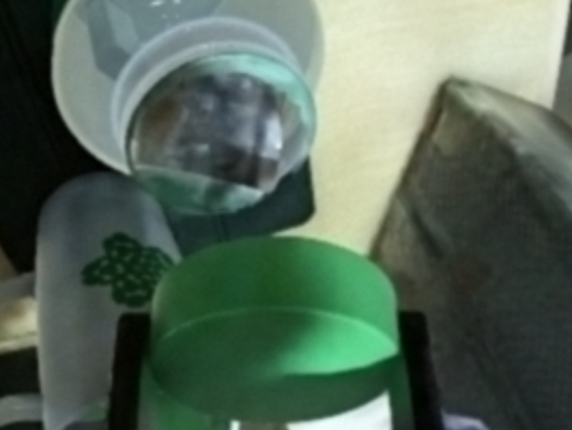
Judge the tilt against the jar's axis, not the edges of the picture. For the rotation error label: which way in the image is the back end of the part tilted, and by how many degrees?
Left, 18°
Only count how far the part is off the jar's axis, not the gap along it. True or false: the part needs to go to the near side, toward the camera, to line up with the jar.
True
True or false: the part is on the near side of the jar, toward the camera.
False
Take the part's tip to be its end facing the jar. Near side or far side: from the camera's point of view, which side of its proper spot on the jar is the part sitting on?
Far side
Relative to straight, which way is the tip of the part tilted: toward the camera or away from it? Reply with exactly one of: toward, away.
toward
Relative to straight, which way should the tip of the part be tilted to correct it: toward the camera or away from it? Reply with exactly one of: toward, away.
away
